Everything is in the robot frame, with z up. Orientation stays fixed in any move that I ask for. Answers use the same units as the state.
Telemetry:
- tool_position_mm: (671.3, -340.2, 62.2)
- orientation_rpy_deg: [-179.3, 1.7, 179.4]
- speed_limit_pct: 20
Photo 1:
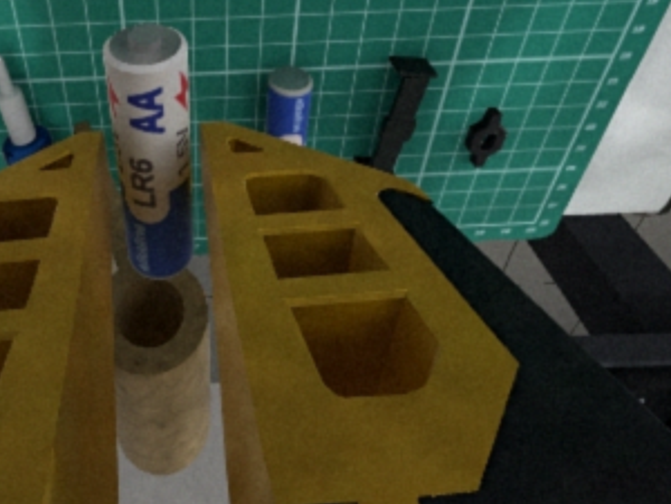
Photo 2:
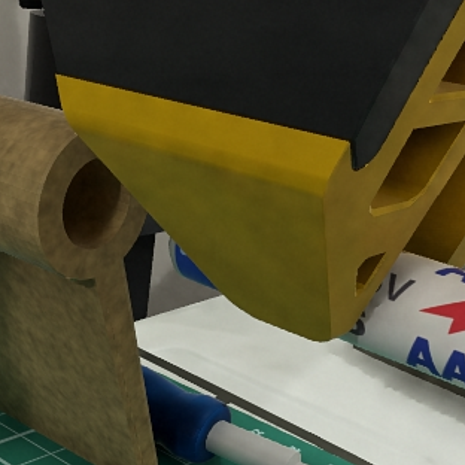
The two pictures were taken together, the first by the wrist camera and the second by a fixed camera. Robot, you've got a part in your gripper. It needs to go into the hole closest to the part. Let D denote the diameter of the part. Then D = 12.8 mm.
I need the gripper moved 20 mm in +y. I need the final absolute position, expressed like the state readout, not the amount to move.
(671.3, -320.2, 62.2)
